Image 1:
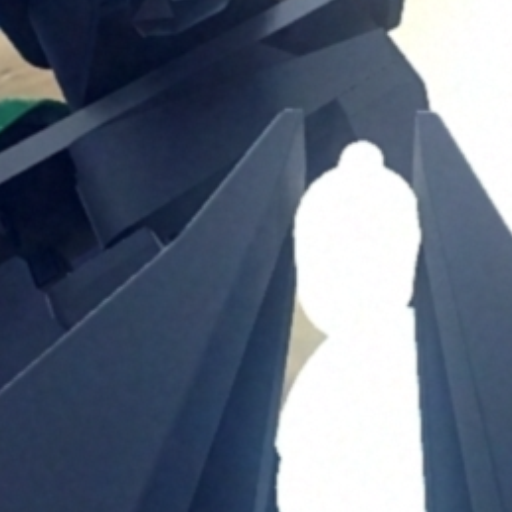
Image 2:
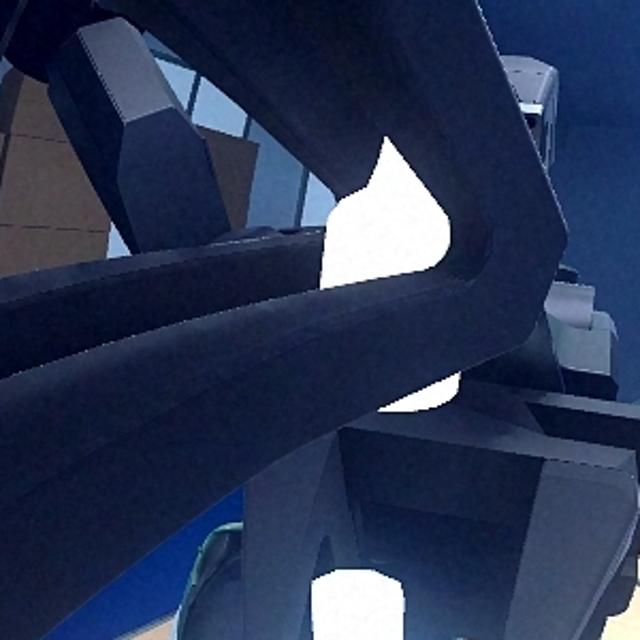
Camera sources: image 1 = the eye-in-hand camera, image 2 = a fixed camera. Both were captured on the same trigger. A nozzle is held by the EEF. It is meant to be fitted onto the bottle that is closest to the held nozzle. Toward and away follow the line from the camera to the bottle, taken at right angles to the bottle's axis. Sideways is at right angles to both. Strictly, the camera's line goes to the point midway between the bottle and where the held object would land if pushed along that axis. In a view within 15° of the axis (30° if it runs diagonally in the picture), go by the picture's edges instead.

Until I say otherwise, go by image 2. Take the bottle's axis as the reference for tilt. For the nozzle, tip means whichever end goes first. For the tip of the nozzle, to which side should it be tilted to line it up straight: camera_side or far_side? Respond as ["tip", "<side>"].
["tip", "camera_side"]
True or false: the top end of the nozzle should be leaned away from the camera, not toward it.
True
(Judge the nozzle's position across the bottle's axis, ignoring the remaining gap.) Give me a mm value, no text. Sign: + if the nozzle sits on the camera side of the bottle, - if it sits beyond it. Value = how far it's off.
2.5
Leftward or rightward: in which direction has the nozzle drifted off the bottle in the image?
Rightward
